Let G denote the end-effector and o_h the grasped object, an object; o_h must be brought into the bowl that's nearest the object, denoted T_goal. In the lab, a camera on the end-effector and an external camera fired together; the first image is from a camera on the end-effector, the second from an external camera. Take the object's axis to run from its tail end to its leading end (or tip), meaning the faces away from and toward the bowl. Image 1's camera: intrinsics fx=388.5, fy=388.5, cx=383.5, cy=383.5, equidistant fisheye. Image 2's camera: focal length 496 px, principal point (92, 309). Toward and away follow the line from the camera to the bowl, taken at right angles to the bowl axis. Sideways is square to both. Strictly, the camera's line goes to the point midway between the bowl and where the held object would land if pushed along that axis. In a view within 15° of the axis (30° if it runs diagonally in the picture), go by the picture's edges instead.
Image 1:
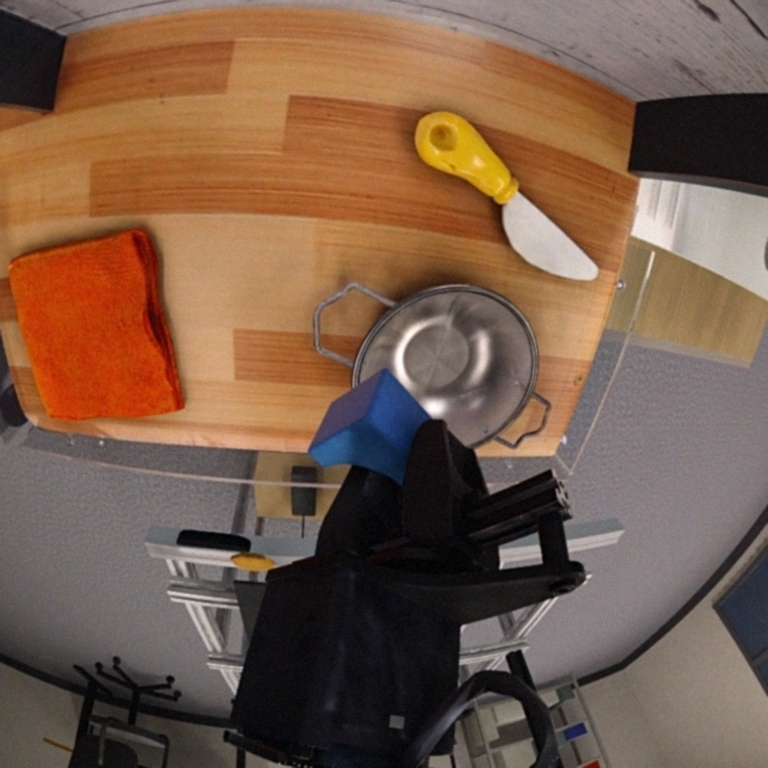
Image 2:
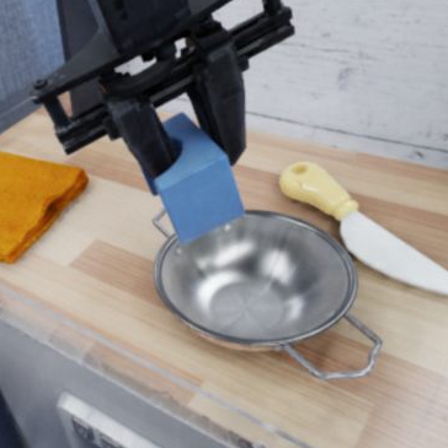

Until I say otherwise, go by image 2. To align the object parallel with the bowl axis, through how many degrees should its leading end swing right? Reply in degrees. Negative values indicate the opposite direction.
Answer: -18.5
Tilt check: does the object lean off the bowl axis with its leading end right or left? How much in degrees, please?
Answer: Right, 18.5°
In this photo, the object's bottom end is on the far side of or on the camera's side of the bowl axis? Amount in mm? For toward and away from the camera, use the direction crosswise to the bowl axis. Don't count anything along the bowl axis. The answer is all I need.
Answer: Far side, 6.1 mm
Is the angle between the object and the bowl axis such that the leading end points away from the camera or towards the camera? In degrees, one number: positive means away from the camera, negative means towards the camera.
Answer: -1.3
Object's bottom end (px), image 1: (405, 436)
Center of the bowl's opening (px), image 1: (451, 381)
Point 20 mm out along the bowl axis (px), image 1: (463, 402)
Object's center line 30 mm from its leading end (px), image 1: (392, 491)
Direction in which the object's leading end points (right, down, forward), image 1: [0.18, -0.54, 0.82]
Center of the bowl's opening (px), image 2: (251, 269)
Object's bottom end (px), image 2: (193, 201)
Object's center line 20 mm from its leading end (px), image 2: (178, 165)
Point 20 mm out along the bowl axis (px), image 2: (254, 238)
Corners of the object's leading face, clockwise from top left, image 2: (149, 190), (203, 162), (247, 215), (180, 247)
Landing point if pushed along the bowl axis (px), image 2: (192, 259)
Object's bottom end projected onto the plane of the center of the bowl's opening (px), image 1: (391, 391)
